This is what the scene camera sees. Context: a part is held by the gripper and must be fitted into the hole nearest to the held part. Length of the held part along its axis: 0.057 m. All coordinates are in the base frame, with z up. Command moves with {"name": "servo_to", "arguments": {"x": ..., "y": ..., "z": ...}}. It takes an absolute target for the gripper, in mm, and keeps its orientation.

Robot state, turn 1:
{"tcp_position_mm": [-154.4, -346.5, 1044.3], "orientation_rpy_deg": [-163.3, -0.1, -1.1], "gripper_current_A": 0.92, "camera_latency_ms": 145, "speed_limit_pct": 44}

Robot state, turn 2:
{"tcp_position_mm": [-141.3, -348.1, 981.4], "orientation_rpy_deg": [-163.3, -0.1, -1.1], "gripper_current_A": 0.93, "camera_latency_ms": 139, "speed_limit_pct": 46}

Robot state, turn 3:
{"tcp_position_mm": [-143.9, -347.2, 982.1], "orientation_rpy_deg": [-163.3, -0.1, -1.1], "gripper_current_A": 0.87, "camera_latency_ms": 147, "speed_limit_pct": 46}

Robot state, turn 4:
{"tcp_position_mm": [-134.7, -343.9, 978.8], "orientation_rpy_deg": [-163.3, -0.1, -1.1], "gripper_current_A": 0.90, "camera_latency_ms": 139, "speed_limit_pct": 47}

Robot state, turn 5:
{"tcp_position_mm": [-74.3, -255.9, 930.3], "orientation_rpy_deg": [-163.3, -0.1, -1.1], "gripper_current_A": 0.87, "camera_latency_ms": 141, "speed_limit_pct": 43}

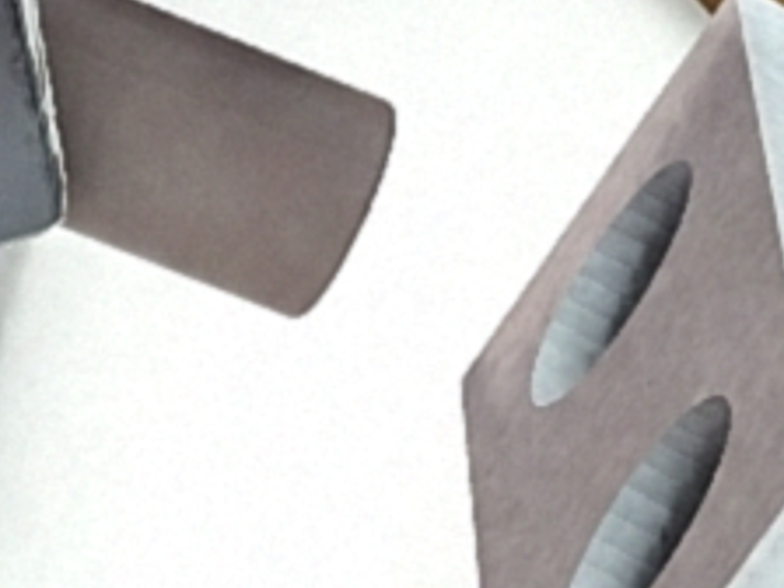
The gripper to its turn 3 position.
{"name": "servo_to", "arguments": {"x": -143.9, "y": -347.2, "z": 982.1}}
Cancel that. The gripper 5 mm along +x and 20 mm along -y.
{"name": "servo_to", "arguments": {"x": -69.3, "y": -275.9, "z": 930.3}}
